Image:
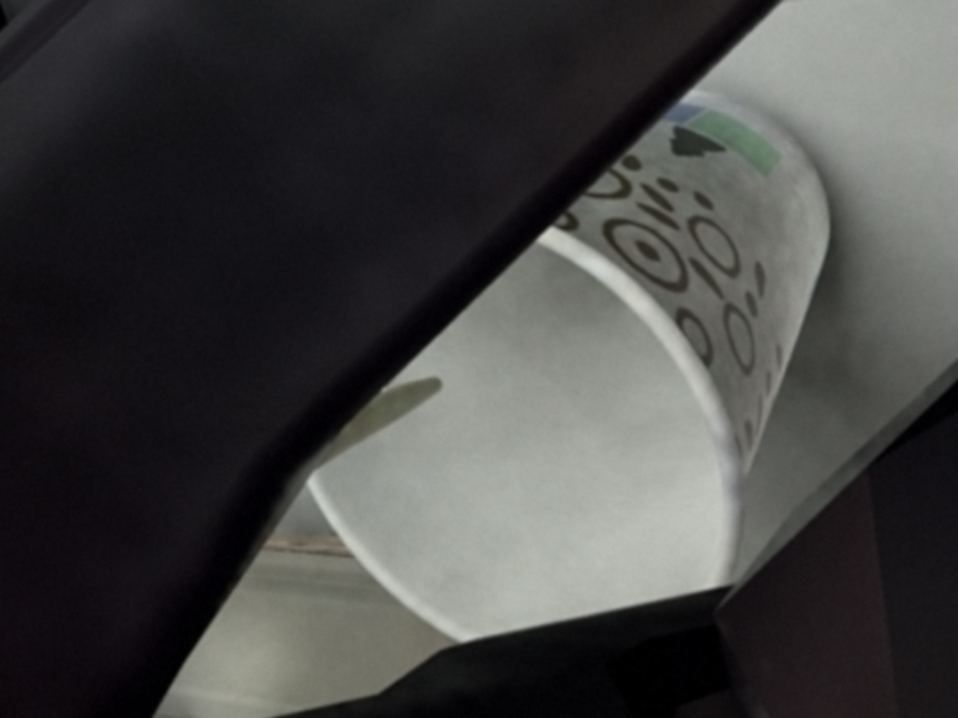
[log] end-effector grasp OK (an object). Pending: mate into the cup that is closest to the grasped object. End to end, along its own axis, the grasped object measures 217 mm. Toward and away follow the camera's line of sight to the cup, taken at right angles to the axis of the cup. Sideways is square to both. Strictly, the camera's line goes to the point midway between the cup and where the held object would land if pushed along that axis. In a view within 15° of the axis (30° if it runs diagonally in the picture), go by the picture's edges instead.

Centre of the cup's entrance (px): (487, 445)
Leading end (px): (435, 383)
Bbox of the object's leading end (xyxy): [427, 375, 443, 392]
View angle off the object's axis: 17°
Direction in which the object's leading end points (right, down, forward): [0.30, 0.06, 0.95]
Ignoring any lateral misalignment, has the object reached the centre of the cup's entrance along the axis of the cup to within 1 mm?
No
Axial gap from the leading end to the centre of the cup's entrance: 5.2 mm
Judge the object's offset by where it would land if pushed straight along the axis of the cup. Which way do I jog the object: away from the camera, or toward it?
away
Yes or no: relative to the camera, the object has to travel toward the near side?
No
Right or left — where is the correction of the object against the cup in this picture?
Right
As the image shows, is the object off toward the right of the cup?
No
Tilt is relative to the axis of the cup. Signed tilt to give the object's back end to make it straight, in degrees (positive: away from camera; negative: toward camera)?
+24°
